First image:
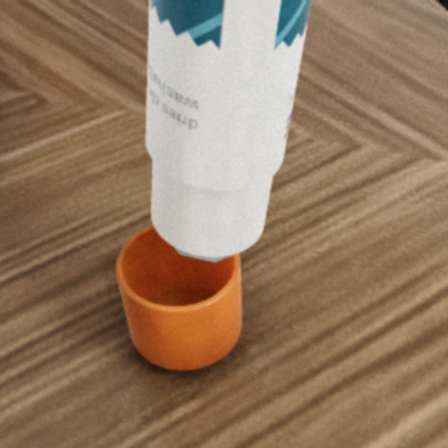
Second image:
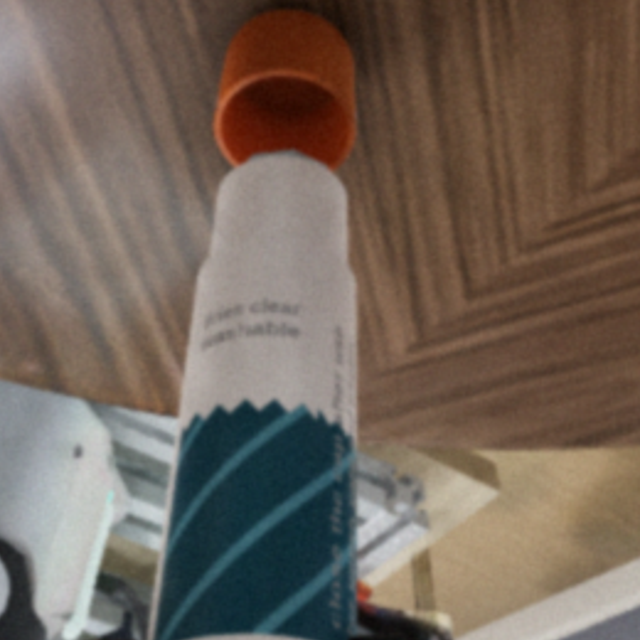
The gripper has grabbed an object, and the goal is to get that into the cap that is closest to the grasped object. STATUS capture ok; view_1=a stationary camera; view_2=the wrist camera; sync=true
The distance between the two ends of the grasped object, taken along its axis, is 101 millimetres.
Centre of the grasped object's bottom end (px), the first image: [207, 229]
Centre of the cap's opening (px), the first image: [178, 263]
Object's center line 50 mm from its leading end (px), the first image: [228, 22]
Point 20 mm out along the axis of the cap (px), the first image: [170, 197]
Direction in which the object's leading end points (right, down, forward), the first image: [-0.23, 0.64, 0.73]
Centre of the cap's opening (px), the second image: [285, 130]
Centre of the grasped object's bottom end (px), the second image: [283, 185]
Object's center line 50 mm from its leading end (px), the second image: [267, 430]
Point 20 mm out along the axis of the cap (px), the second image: [280, 199]
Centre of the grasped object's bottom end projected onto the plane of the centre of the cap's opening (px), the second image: [285, 160]
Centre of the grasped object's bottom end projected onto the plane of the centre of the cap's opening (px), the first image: [209, 253]
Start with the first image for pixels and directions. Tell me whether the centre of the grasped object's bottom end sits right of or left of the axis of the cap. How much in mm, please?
Right, 7 mm
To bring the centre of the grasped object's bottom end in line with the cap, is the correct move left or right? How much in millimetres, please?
Left, 7 mm
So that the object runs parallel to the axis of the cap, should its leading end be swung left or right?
Right
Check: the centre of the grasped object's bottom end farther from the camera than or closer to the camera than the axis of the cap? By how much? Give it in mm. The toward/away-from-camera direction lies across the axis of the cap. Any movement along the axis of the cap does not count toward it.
Farther, 2 mm
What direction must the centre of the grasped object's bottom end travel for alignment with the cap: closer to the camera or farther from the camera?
Closer
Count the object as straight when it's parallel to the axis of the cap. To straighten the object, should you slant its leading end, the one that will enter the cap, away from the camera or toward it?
away
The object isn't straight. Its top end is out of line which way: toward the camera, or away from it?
away
